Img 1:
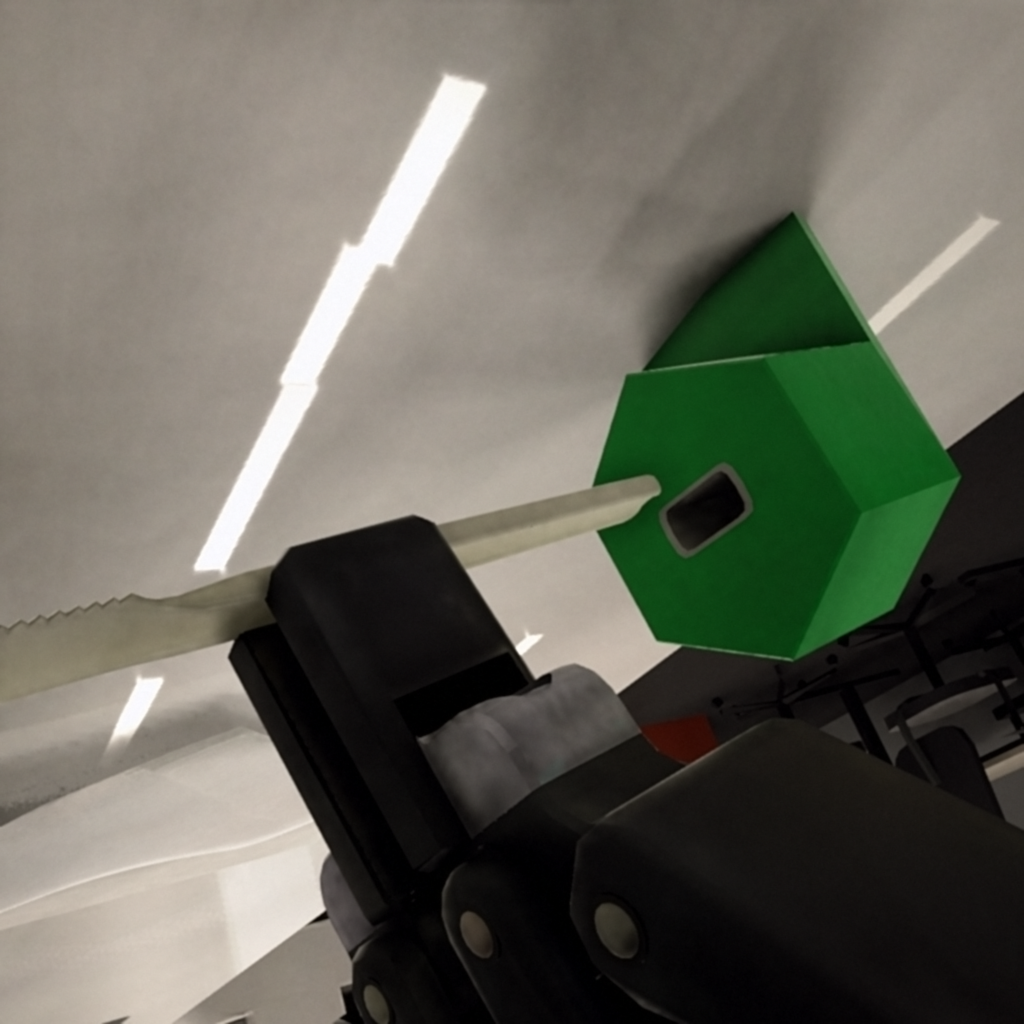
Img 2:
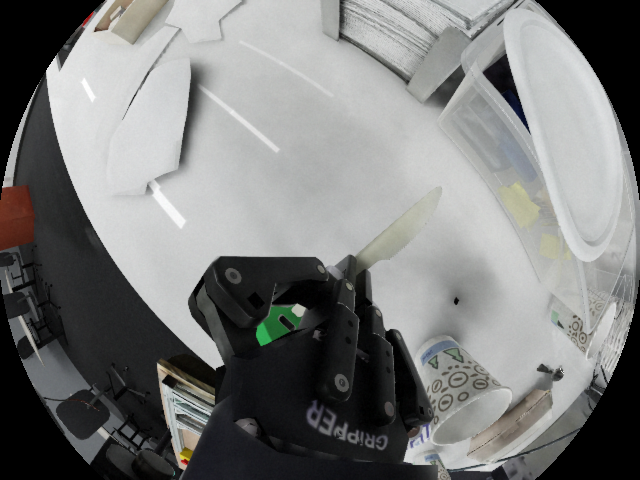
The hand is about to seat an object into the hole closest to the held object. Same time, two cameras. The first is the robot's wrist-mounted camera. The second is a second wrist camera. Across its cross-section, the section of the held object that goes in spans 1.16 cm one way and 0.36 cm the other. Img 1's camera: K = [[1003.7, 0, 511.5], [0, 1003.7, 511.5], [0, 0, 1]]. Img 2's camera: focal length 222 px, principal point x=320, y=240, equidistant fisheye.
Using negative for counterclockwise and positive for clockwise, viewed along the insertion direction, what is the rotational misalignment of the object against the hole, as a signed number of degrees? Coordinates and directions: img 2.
-2°

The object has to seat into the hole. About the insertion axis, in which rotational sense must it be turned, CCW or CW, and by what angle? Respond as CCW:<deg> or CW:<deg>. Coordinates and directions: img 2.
CW:2

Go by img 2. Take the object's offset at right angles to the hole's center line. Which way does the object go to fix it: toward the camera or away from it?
Toward the camera, 5 mm.

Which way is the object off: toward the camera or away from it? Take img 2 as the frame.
Away from the camera, 5 mm.

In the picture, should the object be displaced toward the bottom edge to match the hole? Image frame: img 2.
Yes

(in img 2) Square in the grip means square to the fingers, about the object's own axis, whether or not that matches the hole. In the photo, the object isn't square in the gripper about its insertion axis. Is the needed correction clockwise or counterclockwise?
Counterclockwise
